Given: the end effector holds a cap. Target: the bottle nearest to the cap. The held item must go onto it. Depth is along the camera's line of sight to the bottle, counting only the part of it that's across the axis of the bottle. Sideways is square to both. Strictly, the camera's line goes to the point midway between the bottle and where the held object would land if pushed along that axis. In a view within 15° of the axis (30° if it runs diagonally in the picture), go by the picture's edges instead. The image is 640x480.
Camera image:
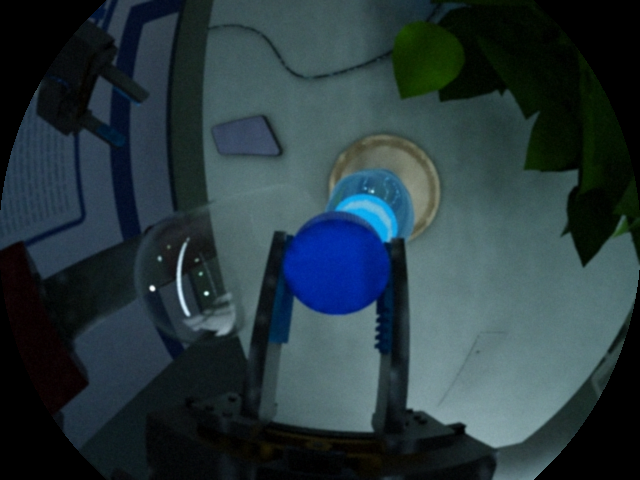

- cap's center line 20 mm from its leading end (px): (336, 273)

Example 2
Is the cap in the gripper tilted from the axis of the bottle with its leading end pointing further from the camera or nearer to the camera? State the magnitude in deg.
further, 7°

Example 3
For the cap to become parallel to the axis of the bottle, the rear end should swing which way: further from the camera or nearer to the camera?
further
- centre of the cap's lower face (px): (337, 254)
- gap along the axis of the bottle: 20.8 mm
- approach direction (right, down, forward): [0.32, -0.32, 0.89]

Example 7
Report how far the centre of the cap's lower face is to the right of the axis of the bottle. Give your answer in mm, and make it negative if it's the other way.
-4.9

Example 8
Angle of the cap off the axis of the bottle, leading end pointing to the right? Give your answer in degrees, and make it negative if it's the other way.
-11
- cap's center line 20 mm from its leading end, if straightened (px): (324, 274)

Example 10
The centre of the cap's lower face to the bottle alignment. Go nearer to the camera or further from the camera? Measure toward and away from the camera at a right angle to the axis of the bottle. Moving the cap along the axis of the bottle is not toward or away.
nearer
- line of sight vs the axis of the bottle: 21°
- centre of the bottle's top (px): (358, 238)
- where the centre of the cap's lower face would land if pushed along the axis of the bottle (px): (347, 239)
